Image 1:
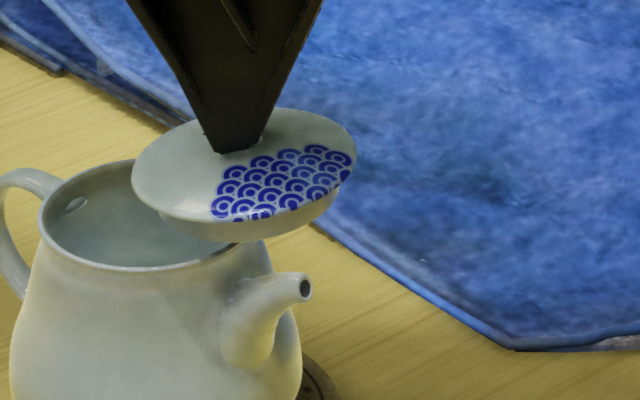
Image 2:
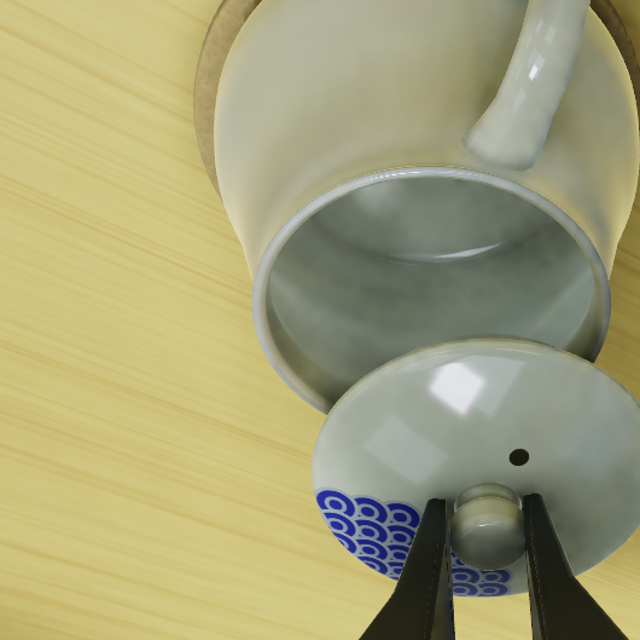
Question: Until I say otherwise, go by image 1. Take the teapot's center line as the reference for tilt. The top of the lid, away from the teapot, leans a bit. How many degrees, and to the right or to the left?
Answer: 6° to the left
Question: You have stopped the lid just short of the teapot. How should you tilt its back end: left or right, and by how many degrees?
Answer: Right, 6°
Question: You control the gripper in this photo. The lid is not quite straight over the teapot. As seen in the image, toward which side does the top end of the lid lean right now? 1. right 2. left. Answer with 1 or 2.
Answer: 2
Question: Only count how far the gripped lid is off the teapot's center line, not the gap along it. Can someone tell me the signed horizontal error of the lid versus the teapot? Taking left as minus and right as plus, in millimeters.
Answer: +28 mm
